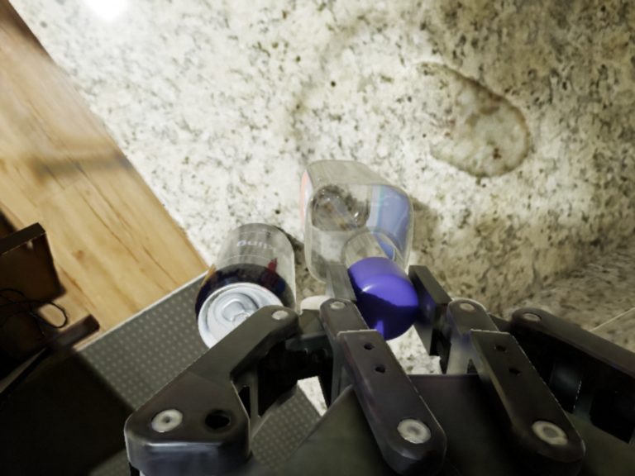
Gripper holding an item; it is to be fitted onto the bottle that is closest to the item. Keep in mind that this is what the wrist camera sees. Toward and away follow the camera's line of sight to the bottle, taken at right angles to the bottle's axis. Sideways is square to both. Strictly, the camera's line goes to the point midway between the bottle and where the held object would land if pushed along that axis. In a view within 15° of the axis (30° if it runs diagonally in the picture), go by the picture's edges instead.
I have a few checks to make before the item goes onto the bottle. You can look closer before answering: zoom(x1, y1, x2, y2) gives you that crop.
zoom(300, 210, 430, 340)
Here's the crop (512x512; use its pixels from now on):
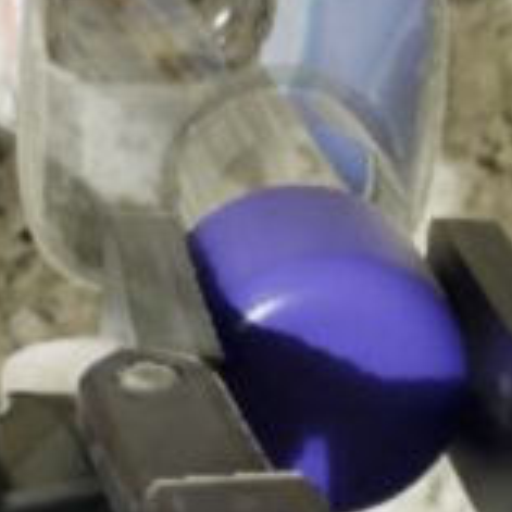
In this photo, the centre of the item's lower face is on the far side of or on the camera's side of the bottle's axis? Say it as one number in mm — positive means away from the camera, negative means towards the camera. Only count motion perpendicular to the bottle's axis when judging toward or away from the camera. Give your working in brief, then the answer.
Leading end at (290, 311), bottle at (304, 228)
Gap along the axis ≈ 11.6 mm
Pushed straight on, it lands at (269, 269)
Its miss has a component of 20.7 px away from the camera
Scale that way ≈ 7.73 px/mm
Offset = 20.7 / 7.73 = 2.7 mm
=> 2.7
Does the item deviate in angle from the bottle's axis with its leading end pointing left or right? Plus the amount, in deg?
2 deg right
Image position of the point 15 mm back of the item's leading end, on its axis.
(319, 382)
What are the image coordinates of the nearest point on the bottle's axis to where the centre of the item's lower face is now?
(326, 268)
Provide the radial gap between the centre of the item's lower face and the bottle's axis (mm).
6.4
